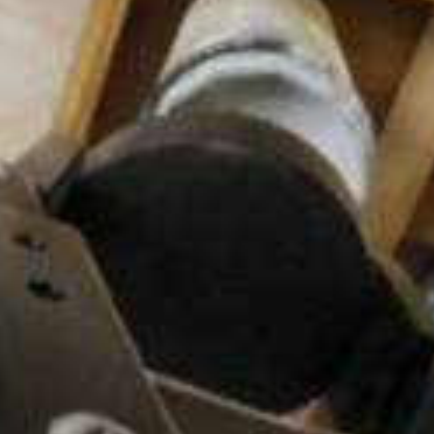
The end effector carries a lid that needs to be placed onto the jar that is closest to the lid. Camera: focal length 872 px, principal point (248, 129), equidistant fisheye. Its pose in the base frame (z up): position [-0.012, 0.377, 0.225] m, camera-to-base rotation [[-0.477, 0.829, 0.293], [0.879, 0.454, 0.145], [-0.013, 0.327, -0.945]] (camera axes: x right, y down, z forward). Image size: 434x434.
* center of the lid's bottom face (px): (208, 261)
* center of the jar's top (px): (253, 176)
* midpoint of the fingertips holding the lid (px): (206, 246)
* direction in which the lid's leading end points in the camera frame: [0.02, -0.34, 0.94]
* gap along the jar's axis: 33.4 mm
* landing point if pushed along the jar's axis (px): (217, 179)
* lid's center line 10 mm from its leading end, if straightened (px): (204, 293)
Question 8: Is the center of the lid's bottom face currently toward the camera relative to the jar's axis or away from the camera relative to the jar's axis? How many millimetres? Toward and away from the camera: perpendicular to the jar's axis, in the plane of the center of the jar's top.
away, 1.2 mm
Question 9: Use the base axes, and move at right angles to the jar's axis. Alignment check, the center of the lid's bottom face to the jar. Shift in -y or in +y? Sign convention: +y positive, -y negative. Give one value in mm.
+5.7
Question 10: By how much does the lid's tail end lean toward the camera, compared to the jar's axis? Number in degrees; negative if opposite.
-1
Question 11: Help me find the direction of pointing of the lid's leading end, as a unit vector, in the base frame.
[-0.02, 0.00, -1.00]
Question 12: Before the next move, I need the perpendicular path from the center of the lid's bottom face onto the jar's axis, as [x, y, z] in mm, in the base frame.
[-3.9, 5.7, 0.0]
